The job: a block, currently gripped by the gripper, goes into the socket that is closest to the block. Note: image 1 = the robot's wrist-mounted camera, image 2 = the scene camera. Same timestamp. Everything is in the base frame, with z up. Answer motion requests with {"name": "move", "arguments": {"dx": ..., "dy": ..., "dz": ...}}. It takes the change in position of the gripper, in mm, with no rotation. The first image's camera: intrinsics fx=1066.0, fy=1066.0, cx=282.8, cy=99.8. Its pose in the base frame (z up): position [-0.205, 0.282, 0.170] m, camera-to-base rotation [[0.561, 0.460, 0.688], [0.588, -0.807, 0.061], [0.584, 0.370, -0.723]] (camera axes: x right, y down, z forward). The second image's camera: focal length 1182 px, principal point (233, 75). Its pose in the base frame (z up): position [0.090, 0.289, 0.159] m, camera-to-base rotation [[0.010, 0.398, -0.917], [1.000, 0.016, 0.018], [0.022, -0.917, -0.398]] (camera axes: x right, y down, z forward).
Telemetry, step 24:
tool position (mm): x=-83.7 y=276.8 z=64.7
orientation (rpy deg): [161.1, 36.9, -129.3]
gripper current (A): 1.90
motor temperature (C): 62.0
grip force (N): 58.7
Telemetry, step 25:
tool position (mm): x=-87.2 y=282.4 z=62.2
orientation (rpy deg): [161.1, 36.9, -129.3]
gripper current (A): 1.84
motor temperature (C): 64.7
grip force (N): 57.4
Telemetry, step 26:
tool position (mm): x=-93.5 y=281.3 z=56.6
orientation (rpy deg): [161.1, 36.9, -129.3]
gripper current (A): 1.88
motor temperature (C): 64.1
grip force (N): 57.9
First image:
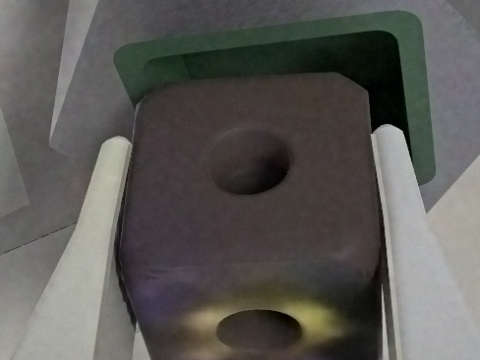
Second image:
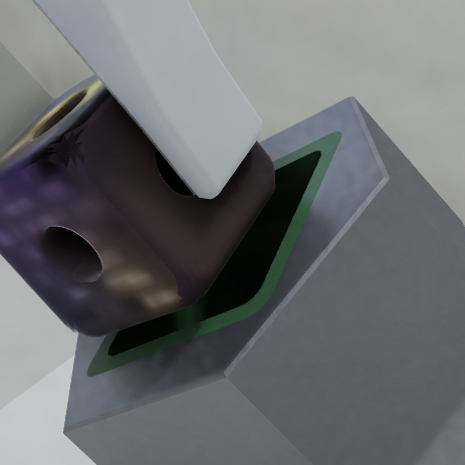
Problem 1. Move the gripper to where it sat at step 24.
{"name": "move", "arguments": {"dx": 9.8, "dy": -4.5, "dz": 8.1}}

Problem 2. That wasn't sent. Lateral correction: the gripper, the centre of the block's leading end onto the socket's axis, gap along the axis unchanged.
{"name": "move", "arguments": {"dx": -0.2, "dy": 3.8, "dz": 3.4}}
